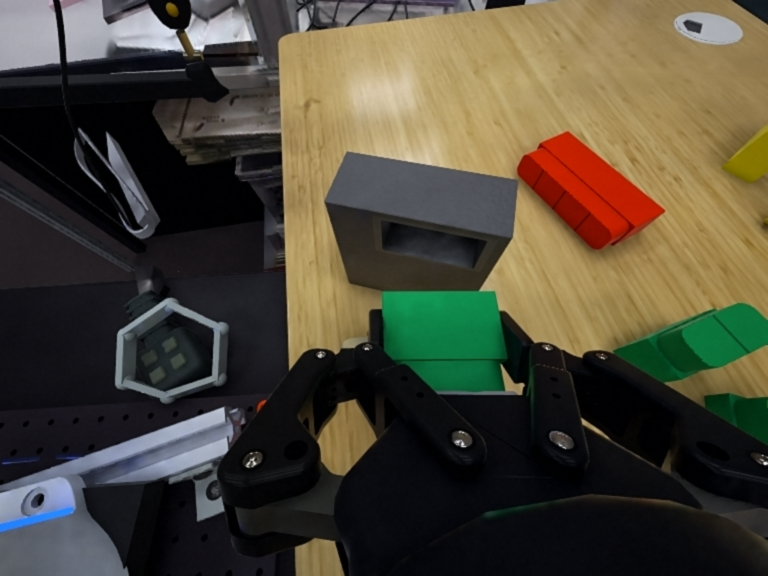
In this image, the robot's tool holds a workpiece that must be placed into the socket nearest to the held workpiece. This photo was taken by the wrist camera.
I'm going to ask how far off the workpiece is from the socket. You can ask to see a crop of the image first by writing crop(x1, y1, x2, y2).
crop(360, 180, 590, 410)
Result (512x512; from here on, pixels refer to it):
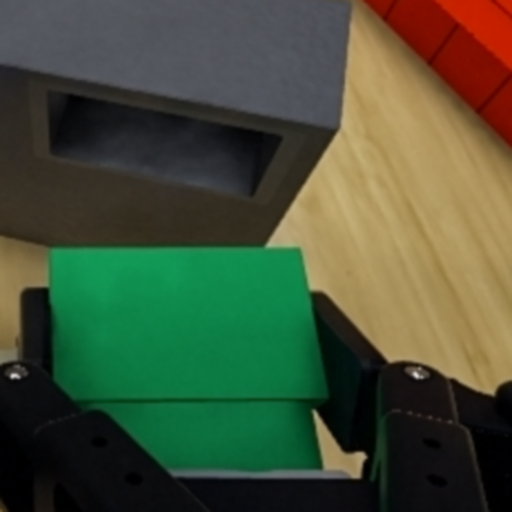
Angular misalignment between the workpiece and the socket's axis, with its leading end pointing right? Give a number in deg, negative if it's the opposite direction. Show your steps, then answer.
Leading end at (165, 273)
30 mm back along its center line: (176, 383)
If it were straight, that would be at (143, 380)
The difference has a component of 32.8 px right
At about 4.1 px/mm, that's 32.8 / 4.1 = 8.0 mm
Its back end leans asin(8.0 / 30) = 15° that way, so its leading end points left
Answer: -15
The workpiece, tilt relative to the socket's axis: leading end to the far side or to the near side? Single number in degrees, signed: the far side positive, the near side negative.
+1
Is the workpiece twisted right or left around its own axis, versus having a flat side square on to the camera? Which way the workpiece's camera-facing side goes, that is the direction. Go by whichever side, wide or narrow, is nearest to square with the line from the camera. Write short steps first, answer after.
Across its leading end, its midline runs from (48, 273) to (282, 272)
Square to the camera, that would run from (51, 283) to (287, 263)
So it's rolled about 12° right
Answer: Right
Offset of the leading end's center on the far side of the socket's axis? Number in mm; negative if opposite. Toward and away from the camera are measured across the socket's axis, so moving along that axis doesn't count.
+2.9
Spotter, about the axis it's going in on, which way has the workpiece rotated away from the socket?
Clockwise
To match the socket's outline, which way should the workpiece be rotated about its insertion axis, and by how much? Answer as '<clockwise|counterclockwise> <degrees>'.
counterclockwise 2
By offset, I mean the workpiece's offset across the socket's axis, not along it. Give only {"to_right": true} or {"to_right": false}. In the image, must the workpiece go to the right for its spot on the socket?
{"to_right": false}
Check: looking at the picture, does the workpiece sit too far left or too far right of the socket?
Too far right
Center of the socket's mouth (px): (155, 146)
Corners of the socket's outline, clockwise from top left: (46, 89), (284, 135), (252, 197), (50, 155)
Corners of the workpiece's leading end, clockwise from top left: (49, 247), (302, 246), (264, 295), (48, 296)
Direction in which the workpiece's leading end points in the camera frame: [-0.01, -0.89, 0.46]
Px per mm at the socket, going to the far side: 2.0
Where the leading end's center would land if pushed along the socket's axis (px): (189, 159)
